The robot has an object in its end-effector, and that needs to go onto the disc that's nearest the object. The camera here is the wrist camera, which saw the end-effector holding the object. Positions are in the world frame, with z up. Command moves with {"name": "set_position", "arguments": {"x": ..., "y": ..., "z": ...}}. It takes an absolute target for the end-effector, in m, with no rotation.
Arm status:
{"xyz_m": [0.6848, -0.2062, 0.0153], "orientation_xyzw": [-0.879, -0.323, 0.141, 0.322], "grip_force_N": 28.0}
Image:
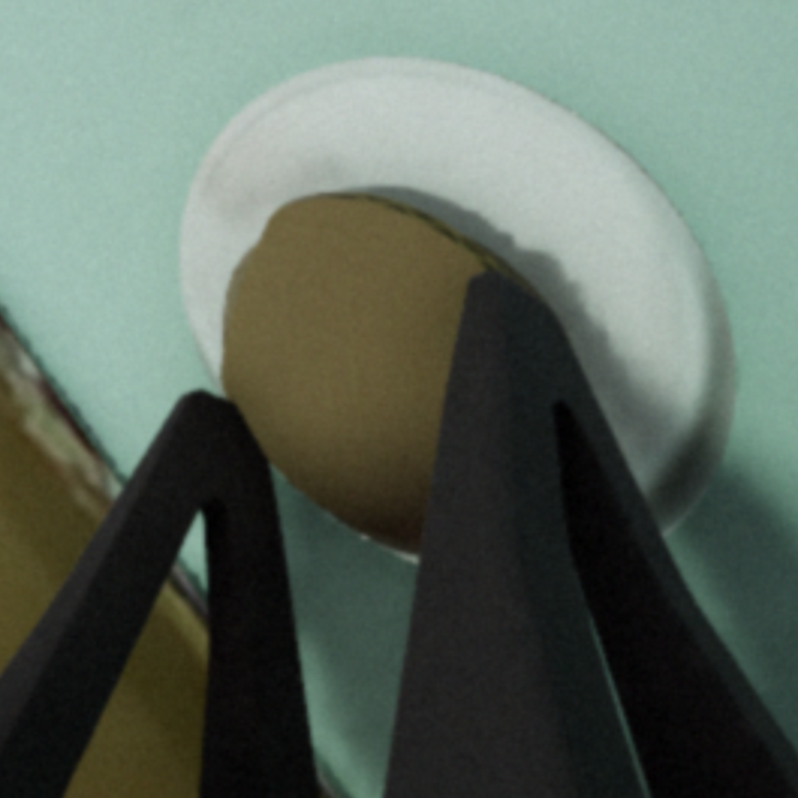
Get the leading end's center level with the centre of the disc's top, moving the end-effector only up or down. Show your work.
Now at [0.6848, -0.2062, 0.0153]
Move by [0.0000, 0.0000, -0.0015]
x: 0.6848 + 0.0000 = 0.6848
y: -0.2062 + 0.0000 = -0.2062
z: 0.0153 - 0.0015 = 0.0138
Answer: {"name": "set_position", "arguments": {"x": 0.6848, "y": -0.2062, "z": 0.0138}}

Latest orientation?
[-0.879, -0.323, 0.141, 0.322]

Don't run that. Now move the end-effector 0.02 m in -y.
{"name": "set_position", "arguments": {"x": 0.6848, "y": -0.2262, "z": 0.0153}}
